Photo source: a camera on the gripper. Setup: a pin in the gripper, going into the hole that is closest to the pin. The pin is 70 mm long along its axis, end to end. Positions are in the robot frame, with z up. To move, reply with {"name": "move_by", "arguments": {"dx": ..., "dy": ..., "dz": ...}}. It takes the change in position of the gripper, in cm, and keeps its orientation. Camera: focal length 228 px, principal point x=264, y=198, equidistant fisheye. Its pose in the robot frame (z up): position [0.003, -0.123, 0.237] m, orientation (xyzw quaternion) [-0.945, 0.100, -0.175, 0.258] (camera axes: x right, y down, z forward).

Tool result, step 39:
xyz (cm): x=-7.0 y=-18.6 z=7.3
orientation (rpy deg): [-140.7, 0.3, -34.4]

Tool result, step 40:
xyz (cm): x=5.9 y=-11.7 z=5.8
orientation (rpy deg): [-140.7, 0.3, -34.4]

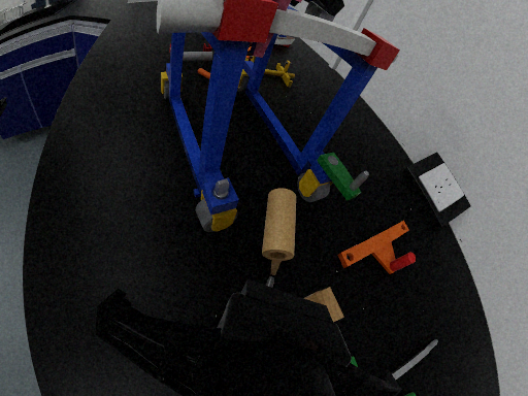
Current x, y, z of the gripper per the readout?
x=5.9 y=-11.7 z=5.8
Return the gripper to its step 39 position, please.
{"name": "move_by", "arguments": {"dx": -12.9, "dy": -6.9, "dz": 1.5}}
